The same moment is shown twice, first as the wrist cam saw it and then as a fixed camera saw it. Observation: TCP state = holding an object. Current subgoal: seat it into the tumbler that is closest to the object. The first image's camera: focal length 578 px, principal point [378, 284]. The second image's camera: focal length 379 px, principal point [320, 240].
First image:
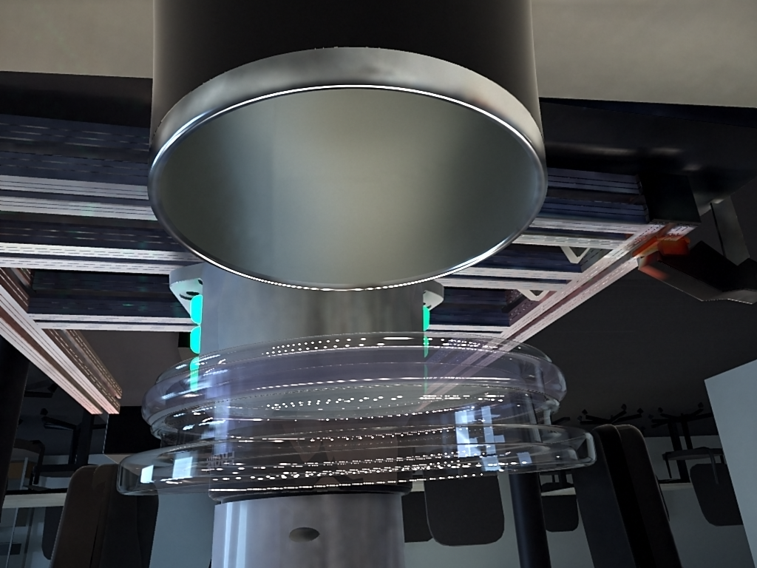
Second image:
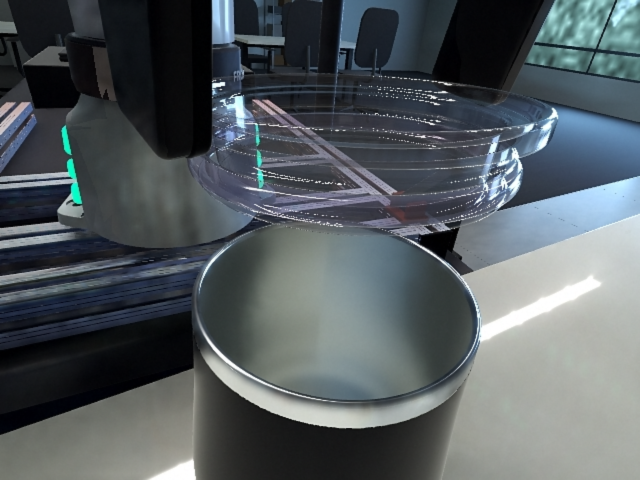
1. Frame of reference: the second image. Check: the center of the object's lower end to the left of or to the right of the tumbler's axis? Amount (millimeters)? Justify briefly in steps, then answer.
Leading end at [349, 169], tumbler at [337, 283]
Gap along the axis ≈ 33.8 mm
Pushed straight in, it lands at [335, 282]
Its miss has a component of 1.6 px to the left
Scale that way ≈ 3.54 px/mm
Offset = 1.6 / 3.54 = 0.5 mm
Final answer: 0.5 mm left

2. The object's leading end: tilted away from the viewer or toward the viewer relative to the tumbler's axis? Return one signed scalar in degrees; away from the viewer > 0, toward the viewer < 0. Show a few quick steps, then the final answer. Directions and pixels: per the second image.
If it were straight, the object would be seen about 70° from end-on
It's seen about 72° from end-on
Its rear end leans 72 - 70 = 2° away from the viewer, so its leading end points toward the viewer
Final answer: -2

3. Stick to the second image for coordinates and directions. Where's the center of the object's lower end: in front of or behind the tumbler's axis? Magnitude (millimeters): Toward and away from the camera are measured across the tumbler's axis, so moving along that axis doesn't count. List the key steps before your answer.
The second image: leading end at [349, 169], tumbler at [337, 283]
The first image: leading end at [356, 381], tumbler at [351, 218]
Let g be the gap along the axis, d the offset away from the second image's camera, and s the offset to the right in the second image
s ≈ -0.5 mm
In the second image it looks 27.3 mm out along the axis: 0.8 g + 0.6 d = 27.3
In the first image it looks 0.0 mm across the axis (right is positive): -0.66 d - 0.75 s = 0.0
Solving: g = 33.7 mm, d = 0.6 mm
Final answer: 0.6 mm behind

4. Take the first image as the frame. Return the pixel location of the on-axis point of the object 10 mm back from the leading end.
[359, 437]

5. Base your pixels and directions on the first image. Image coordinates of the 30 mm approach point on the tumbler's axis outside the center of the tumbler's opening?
[356, 359]

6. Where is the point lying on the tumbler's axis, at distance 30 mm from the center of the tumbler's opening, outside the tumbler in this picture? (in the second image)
[349, 184]

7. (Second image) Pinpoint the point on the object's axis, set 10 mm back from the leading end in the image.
[353, 126]

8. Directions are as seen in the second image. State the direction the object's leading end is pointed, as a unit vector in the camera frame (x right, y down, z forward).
[-0.03, 0.88, 0.48]

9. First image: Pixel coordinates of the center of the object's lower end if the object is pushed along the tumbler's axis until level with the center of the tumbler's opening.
[351, 219]
